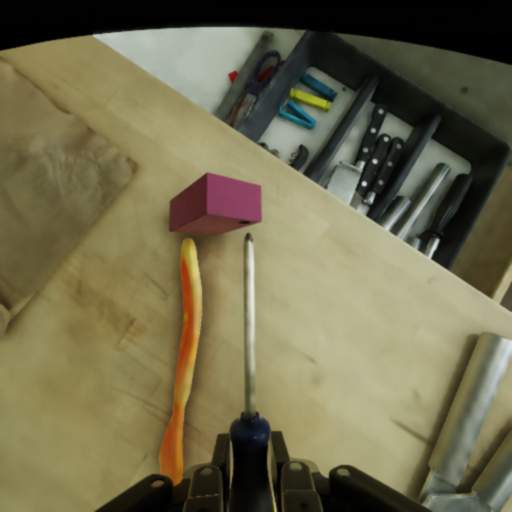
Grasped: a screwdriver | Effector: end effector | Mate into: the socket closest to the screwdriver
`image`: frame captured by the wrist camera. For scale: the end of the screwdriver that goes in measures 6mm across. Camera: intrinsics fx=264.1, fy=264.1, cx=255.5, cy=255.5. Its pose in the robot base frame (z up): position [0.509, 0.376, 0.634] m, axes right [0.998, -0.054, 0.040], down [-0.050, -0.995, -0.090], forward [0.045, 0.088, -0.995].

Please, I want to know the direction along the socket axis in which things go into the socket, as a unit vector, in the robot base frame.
[0.04, 1.00, 0.00]
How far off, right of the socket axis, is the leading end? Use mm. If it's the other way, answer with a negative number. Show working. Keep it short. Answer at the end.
Leading end at (248, 232), socket at (244, 222)
Gap along the axis ≈ 6.5 mm
Pushed straight in, it lands at (248, 221)
Its miss has a component of 3.6 px right
Scale that way ≈ 1.75 px/mm
Offset = 3.6 / 1.75 = 2.1 mm
Final answer: 2.1
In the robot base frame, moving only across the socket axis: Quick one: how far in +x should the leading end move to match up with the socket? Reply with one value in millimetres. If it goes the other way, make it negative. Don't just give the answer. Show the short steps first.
Move right ≈ -2.1 mm, along [1.00, -0.04, 0.01]
Move away from the camera ≈ 2.3 mm, along [0.01, 0.00, -1.00]
x: -2.1 × 1.0 + 2.3 × 0.01 = -2.1 mm
Final answer: -2.1
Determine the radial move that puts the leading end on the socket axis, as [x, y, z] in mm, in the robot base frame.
[-2.1, 0.1, -2.3]
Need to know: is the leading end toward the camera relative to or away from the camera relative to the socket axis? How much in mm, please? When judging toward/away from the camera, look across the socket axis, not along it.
Can't tell exactly from this view: probably between 9.0 mm toward and 3.0 mm away. I'd look again from closer, or from another side.
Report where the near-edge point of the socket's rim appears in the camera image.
(244, 221)
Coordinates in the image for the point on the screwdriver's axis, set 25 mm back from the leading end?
(249, 277)
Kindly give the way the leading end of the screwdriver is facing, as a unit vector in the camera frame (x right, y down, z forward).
[-0.01, -1.00, 0.09]
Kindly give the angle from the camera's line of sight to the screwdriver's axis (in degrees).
80
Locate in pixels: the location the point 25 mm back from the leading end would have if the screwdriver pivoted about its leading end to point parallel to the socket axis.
(248, 277)
